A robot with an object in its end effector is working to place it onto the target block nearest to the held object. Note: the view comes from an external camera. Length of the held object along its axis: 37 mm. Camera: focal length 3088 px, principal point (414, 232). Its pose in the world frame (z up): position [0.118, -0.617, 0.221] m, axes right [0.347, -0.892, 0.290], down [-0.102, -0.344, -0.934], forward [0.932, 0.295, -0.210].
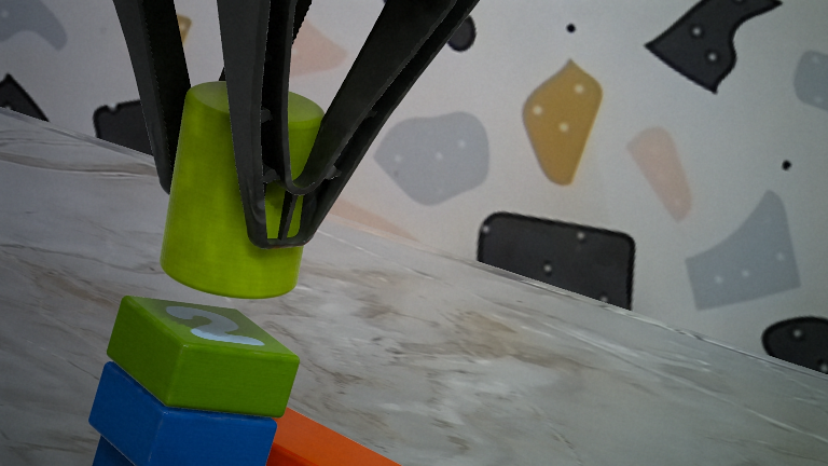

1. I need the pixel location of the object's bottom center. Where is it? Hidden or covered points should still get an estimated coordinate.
(227, 275)

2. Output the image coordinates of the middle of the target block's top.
(211, 325)

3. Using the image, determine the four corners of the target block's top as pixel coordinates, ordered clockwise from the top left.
(120, 292), (237, 307), (304, 357), (184, 343)

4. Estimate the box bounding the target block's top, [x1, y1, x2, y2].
[120, 292, 304, 357]

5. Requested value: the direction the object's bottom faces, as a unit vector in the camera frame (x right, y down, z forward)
[-0.17, 0.94, 0.30]

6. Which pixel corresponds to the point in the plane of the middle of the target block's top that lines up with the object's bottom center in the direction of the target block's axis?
(213, 325)

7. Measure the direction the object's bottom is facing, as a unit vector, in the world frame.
[0.13, -0.08, -0.99]

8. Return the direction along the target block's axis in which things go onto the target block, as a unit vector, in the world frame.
[0.00, 0.00, -1.00]

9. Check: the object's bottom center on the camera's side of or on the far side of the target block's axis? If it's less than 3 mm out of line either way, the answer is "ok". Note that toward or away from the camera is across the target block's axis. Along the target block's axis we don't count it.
ok

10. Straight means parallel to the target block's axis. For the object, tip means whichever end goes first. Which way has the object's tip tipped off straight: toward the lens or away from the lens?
Away from the lens, by 5.3°.

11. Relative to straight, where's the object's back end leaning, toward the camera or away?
It's leaning toward the camera.

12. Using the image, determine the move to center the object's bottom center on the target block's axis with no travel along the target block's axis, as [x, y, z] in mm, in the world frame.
[-0.1, 0.2, 0.0]
